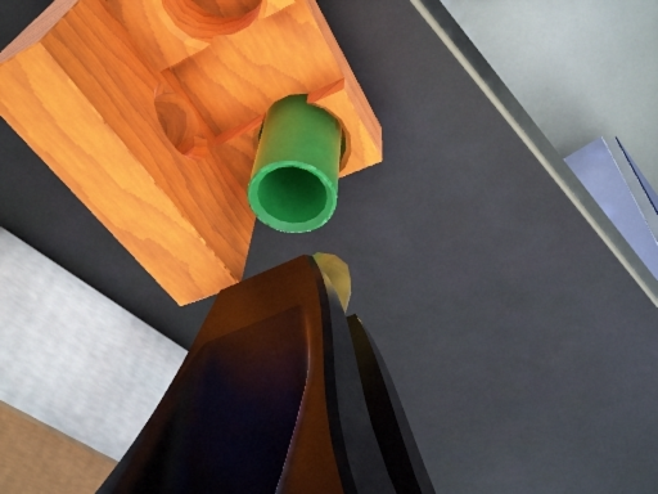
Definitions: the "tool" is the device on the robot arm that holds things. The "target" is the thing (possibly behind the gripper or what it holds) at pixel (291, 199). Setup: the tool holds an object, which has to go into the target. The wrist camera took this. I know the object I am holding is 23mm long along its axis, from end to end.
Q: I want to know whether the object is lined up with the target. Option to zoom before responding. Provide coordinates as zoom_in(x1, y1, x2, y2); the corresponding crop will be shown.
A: zoom_in(170, 150, 400, 380)
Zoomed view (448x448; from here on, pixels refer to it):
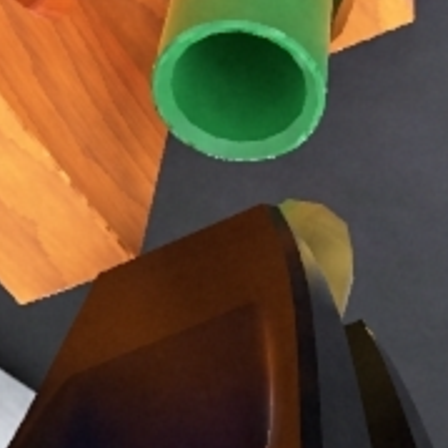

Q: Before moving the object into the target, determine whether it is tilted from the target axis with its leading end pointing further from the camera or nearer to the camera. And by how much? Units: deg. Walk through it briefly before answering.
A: If it were straight, the object would be seen about 43° from end-on
It's seen about 51° from end-on
Its back end leans 51 - 43 = 8° further from the camera, so its leading end points nearer to the camera
Final answer: nearer, 8 deg

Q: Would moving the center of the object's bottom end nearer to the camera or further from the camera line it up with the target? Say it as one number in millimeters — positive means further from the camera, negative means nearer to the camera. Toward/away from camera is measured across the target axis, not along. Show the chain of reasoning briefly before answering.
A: Leading end at (308, 226), target at (237, 95)
Gap along the axis ≈ 9.0 mm
Pushed straight in, it lands at (313, 169)
Its miss has a component of 63.9 px further from the camera
Scale that way ≈ 7.42 px/mm
Offset = 63.9 / 7.42 = 8.6 mm
Final answer: -8.6

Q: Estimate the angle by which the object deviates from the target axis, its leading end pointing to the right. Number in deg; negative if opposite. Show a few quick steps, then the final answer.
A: Leading end at (308, 226)
10 mm back along its center line: (283, 303)
If it were straight, that would be at (302, 298)
The difference has a component of 18.0 px to the left
At about 10.36 px/mm, that's 18.0 / 10.36 = 1.7 mm
Its back end leans asin(1.7 / 10) = 10° that way, so its leading end points to the right
Final answer: 10

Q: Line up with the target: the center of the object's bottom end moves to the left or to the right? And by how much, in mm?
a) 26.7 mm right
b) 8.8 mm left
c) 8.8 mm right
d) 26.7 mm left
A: b

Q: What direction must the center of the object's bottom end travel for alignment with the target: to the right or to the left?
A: left
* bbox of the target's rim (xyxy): [163, 32, 311, 153]
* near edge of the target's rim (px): (243, 33)
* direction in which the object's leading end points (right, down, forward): [0.24, -0.72, 0.65]
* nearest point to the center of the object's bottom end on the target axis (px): (228, 151)
